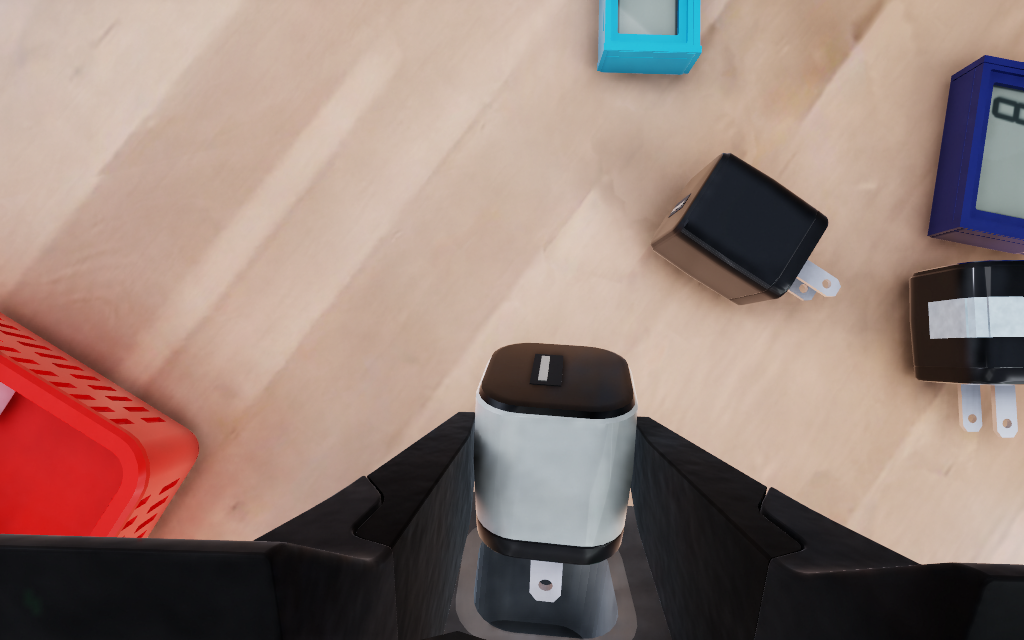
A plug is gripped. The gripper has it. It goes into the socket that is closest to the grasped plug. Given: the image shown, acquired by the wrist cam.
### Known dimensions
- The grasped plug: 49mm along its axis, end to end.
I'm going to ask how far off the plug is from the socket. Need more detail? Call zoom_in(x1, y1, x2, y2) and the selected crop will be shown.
zoom_in(260, 160, 740, 640)
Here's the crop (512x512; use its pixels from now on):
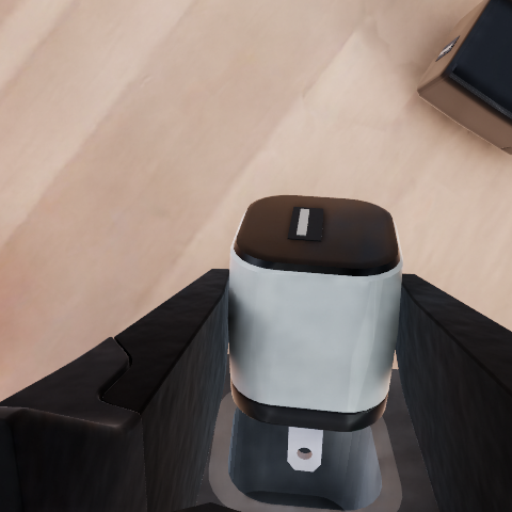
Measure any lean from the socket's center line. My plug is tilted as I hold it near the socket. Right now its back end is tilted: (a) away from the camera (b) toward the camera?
b
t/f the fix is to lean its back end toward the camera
false
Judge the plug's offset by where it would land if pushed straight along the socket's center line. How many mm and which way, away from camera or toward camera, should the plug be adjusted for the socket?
7.4 mm away from the camera.
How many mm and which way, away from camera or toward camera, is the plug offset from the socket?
7.4 mm toward the camera.
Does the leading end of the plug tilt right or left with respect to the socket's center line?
Right
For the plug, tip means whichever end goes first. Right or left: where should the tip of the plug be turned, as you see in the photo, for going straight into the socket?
left
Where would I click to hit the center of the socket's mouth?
(303, 445)
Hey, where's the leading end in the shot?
(305, 442)
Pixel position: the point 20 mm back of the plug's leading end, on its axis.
(310, 361)
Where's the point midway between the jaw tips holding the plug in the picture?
(311, 299)
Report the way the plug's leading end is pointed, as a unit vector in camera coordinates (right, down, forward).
[-0.02, 0.94, 0.34]
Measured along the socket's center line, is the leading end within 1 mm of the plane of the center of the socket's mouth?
No
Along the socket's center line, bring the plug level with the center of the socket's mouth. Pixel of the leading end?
(302, 470)
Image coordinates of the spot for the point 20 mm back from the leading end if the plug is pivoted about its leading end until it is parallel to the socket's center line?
(316, 357)
